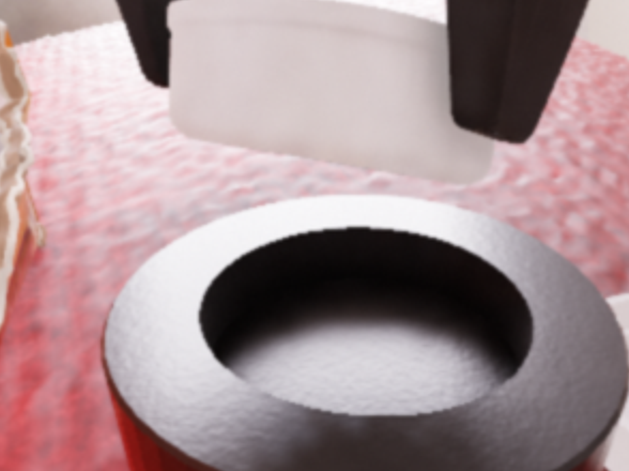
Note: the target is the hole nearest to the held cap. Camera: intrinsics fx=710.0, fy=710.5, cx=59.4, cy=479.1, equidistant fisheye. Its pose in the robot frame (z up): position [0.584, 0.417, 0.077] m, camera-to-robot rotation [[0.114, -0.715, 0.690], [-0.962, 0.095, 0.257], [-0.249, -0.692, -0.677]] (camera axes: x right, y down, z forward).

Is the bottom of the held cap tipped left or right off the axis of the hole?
Left
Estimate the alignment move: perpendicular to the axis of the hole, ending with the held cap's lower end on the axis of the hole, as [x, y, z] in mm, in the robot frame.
[-3.2, -2.9, 0.0]
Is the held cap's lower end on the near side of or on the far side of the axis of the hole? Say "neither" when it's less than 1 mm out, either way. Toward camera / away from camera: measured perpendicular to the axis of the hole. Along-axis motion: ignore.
Far side
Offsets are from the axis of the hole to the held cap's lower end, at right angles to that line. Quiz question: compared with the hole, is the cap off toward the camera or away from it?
Away from it
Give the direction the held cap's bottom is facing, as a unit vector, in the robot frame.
[-0.26, 0.24, -0.93]
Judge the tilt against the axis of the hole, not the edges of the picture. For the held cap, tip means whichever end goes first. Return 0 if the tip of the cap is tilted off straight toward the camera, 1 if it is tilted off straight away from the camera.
0
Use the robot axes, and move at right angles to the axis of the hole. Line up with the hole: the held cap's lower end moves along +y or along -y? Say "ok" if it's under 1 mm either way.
-y
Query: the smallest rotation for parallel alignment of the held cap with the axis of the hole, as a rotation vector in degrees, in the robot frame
[-14, -15, 0]
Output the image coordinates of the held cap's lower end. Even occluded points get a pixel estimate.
x=328, y=154
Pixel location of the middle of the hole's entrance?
x=366, y=302
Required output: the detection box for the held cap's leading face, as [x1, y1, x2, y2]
[170, 133, 484, 189]
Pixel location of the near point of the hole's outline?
x=368, y=415
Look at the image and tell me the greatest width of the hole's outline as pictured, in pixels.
334 px
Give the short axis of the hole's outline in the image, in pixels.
188 px
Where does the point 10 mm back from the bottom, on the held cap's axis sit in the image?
x=337, y=61
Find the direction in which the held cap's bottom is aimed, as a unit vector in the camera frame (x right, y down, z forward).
[-0.03, 0.86, 0.51]
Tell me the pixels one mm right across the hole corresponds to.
8.7
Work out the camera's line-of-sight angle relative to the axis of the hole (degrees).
58 deg
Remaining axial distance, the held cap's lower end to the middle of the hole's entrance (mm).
16.8 mm
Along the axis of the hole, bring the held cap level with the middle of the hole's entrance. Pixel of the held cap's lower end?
x=336, y=290
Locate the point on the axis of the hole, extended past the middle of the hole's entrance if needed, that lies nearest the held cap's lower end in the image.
x=363, y=162
